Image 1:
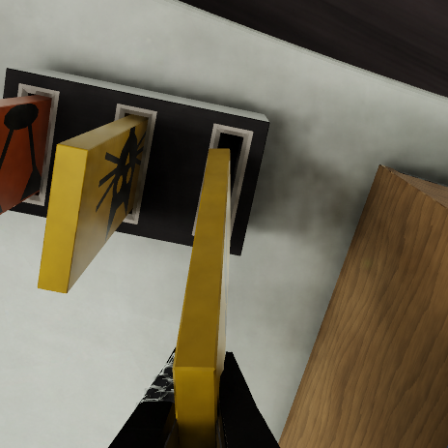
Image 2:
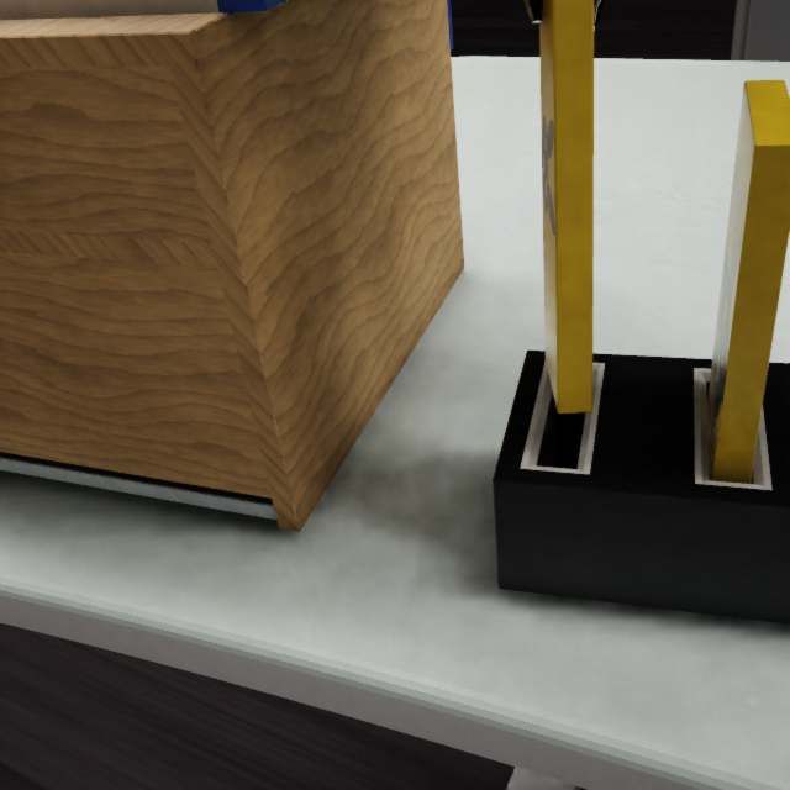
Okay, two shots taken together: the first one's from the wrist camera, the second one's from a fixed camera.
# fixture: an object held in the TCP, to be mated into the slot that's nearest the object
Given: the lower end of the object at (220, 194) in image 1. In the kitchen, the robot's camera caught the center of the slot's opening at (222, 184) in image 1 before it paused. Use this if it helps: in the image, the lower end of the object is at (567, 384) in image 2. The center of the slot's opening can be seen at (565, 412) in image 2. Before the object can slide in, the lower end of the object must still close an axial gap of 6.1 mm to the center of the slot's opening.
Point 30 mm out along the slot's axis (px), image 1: (218, 207)
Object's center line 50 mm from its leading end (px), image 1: (211, 286)
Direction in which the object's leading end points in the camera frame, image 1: [0.02, -0.41, 0.91]
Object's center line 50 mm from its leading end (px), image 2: (565, 148)
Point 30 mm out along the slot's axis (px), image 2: (566, 291)
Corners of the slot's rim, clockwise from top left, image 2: (551, 364), (596, 366), (581, 468), (529, 463)
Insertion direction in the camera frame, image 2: [0.10, 0.82, 0.56]
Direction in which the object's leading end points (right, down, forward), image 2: [0.08, 0.93, 0.35]
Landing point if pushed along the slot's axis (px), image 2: (566, 406)
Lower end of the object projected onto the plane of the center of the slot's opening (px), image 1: (220, 189)
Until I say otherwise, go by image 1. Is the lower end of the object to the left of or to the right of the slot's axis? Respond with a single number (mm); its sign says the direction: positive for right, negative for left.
-0.5
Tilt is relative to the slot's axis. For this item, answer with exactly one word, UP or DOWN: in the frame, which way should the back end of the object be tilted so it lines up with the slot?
UP
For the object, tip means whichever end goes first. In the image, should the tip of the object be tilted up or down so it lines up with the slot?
down
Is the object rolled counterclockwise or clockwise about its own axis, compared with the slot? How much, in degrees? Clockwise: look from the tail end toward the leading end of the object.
Counterclockwise, 11 deg
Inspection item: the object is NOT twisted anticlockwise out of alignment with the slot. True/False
False
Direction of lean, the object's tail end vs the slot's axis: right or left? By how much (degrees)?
Left, 1 deg
